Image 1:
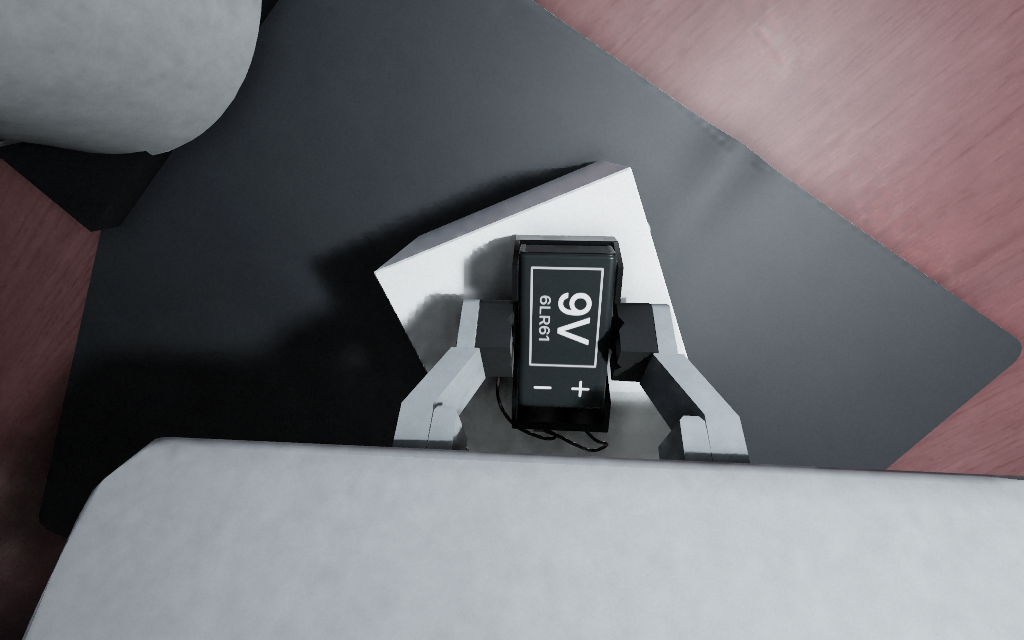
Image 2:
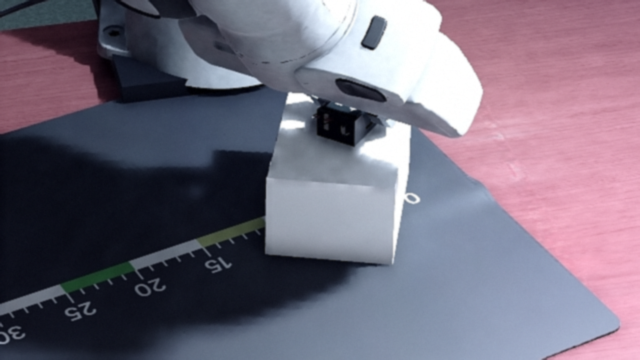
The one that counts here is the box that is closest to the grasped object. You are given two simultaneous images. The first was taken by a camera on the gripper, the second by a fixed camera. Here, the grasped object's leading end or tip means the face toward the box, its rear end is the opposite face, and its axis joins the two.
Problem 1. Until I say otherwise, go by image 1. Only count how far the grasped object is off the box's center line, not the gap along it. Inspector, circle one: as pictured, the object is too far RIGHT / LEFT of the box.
Right

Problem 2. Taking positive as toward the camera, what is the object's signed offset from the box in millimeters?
+18 mm
